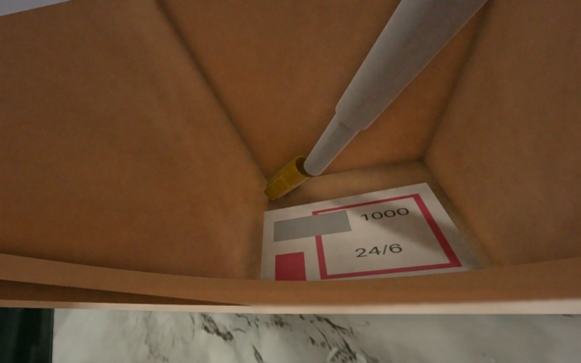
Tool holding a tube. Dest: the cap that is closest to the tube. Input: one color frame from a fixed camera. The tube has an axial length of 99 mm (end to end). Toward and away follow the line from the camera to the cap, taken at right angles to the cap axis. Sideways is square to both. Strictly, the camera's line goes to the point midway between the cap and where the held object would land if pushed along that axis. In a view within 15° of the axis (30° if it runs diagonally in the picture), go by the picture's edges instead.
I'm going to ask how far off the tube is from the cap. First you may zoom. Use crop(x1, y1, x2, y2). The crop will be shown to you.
crop(280, 110, 400, 230)
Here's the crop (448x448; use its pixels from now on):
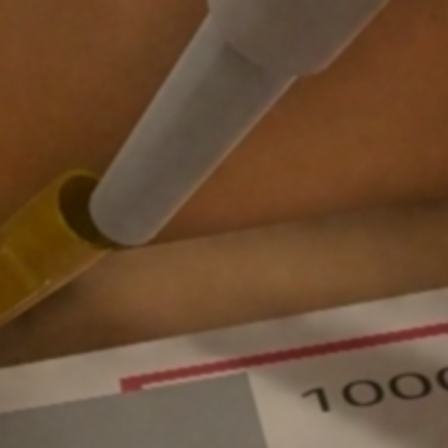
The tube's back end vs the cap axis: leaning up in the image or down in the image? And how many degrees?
Up, 10 deg
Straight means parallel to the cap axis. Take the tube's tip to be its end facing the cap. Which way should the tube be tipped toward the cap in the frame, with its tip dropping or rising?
rising
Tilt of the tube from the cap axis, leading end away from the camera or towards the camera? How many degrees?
Away, 9 deg
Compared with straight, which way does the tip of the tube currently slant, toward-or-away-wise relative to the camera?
Away from the camera
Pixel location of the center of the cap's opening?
(90, 208)
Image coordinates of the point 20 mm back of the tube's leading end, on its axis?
(226, 79)
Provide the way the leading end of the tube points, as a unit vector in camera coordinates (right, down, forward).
[-0.27, 0.43, 0.86]
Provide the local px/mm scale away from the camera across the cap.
6.6
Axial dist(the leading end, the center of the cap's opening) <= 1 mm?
No
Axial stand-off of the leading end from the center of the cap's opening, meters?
0.005 m
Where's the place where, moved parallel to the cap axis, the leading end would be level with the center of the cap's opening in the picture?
(97, 232)
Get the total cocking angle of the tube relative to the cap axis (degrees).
14 deg
